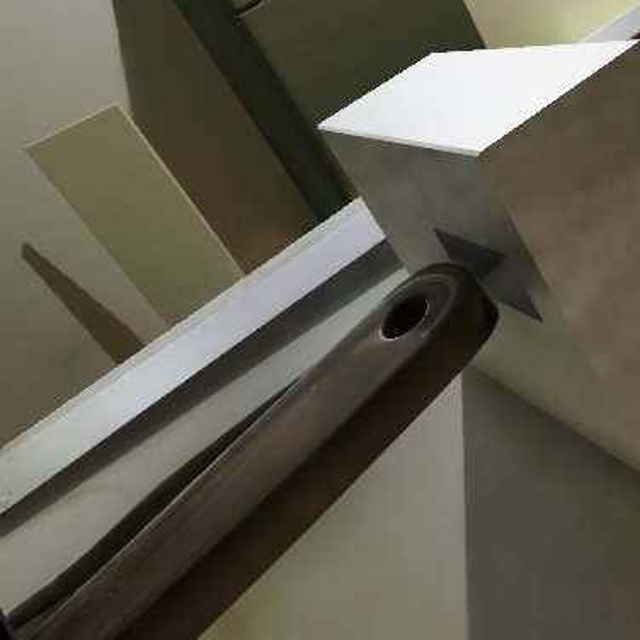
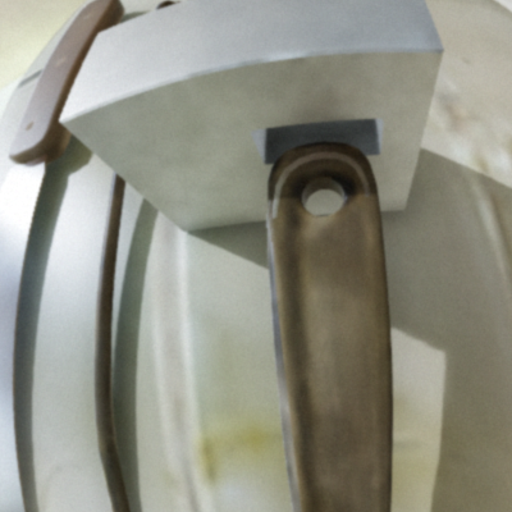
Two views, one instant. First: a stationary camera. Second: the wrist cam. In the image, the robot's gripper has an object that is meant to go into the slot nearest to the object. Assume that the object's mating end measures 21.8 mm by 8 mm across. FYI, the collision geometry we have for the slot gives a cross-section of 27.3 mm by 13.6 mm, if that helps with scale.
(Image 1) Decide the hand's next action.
Swing the object's tail end 6.6° up in the image and 3.7° toward the camera, pivoting on its leading end. Then slide it straight in.
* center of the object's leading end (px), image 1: (474, 279)
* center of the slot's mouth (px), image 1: (484, 272)
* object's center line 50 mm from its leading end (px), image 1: (234, 513)
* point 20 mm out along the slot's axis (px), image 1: (387, 346)
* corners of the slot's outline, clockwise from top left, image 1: (431, 226), (506, 254), (544, 323), (466, 286)
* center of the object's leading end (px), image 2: (320, 148)
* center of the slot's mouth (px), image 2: (319, 141)
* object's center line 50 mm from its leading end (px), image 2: (332, 386)
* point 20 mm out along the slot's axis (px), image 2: (322, 222)
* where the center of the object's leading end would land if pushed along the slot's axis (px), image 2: (320, 141)
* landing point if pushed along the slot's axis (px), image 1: (484, 271)

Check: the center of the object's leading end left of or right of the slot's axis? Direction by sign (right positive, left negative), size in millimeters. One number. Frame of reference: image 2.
0.2
